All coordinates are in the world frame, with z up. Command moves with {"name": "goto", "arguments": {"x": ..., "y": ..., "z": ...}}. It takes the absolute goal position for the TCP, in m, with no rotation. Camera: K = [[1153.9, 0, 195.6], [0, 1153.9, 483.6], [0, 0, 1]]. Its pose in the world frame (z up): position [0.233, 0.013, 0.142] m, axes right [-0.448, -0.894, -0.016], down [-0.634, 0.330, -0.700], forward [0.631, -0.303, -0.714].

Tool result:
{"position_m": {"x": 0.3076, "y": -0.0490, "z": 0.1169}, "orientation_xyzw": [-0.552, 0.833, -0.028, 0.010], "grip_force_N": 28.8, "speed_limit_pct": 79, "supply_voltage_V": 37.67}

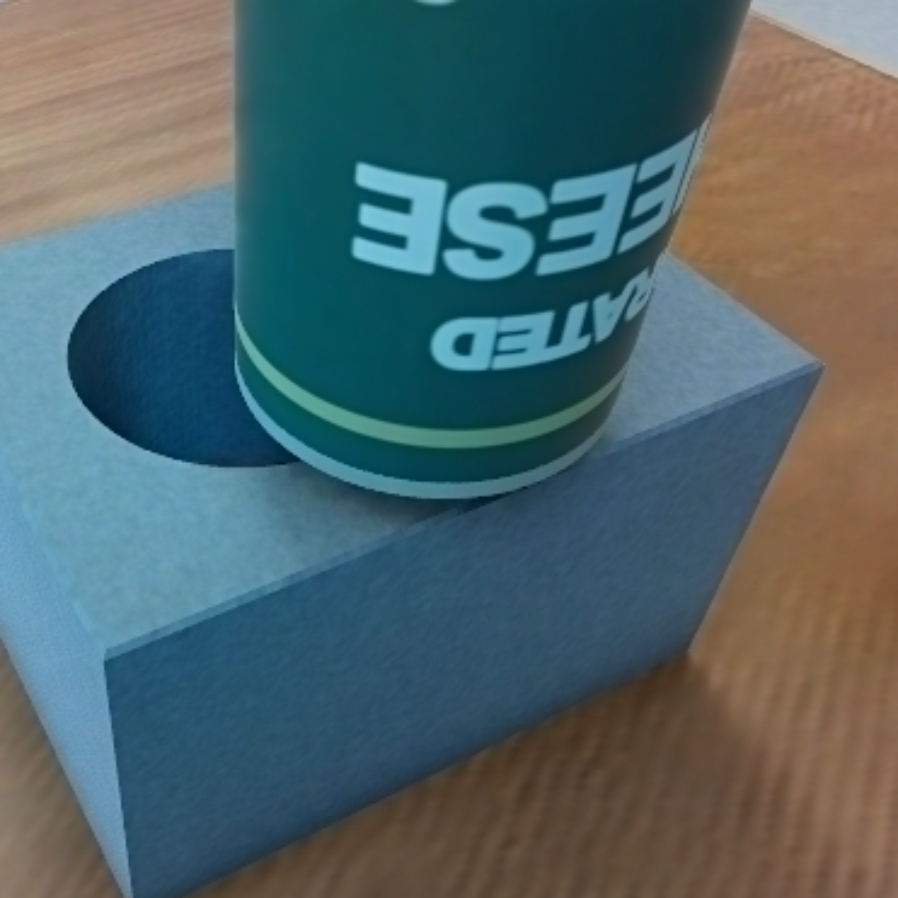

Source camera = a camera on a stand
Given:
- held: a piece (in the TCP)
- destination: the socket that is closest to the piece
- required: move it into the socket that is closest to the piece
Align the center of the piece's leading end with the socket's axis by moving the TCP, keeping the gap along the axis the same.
{"name": "goto", "arguments": {"x": 0.3264, "y": -0.0370, "z": 0.1169}}
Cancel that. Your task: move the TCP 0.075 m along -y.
{"name": "goto", "arguments": {"x": 0.3076, "y": -0.1240, "z": 0.1169}}
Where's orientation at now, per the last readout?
[-0.552, 0.833, -0.028, 0.010]
